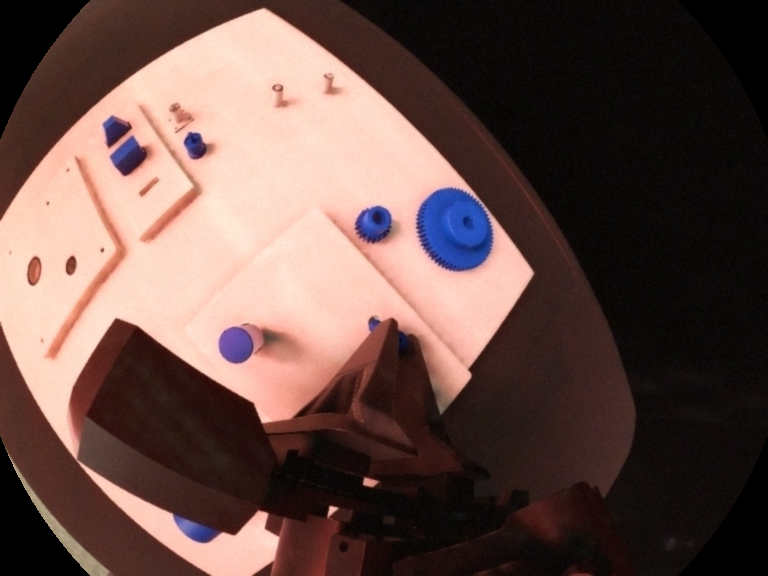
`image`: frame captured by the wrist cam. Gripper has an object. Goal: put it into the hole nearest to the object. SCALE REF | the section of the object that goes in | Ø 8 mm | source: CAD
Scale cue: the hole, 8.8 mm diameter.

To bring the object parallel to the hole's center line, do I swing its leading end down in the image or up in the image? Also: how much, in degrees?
Unclear from this view: probably between 33° up and 26° down. I'd look again from closer, or from another side.
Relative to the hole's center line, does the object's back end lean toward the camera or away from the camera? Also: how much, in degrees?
Can't tell exactly from this view: somewhere between 29° toward and 30° away. I'd look again from closer, or from another side.
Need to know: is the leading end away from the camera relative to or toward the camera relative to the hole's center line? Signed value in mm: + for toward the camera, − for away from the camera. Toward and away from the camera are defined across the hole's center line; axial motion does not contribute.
0.9
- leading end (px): (375, 325)
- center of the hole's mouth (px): (375, 323)
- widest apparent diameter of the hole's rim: 15 px
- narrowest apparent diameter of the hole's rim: 15 px
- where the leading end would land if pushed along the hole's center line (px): (374, 325)
